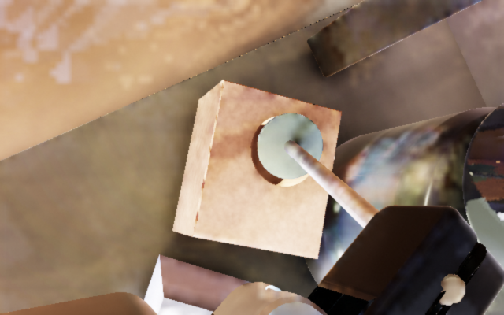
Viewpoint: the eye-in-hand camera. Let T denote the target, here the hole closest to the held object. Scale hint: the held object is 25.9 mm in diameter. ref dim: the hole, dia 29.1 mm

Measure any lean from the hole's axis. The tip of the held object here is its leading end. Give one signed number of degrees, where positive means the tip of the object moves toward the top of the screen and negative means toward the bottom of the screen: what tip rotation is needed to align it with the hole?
-13
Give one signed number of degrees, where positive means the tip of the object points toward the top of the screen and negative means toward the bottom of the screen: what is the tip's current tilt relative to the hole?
13
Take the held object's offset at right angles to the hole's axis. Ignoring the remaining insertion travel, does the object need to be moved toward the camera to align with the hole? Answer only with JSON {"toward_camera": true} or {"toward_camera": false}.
{"toward_camera": false}
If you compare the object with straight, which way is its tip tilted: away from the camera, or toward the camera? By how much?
Away from the camera, 14 degrees
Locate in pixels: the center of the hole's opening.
[284, 150]
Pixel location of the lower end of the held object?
[289, 145]
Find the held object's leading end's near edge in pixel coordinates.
[257, 152]
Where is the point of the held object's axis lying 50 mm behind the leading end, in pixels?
[320, 174]
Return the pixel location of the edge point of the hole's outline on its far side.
[316, 142]
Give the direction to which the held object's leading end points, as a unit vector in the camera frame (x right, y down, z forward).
[-0.12, -0.19, 0.97]
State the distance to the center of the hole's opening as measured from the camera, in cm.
22.4 cm
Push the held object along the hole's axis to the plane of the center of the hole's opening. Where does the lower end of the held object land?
[280, 148]
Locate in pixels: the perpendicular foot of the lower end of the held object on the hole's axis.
[294, 148]
